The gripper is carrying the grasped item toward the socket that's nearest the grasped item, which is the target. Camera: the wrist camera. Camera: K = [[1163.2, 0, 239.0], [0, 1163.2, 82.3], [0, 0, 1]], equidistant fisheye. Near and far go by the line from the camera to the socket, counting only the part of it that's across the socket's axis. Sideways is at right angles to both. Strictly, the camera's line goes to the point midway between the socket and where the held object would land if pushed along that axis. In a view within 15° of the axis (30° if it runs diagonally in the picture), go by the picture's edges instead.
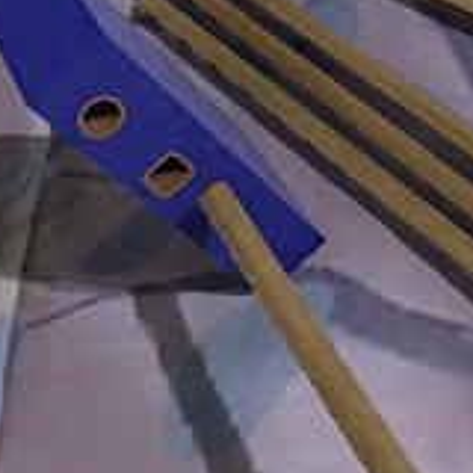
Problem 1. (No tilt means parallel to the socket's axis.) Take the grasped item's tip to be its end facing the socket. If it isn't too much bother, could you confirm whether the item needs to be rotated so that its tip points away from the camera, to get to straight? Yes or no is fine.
No

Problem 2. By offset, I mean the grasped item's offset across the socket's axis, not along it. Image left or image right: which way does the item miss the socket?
Image right

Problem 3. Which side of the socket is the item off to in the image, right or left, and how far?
Right, 5 mm
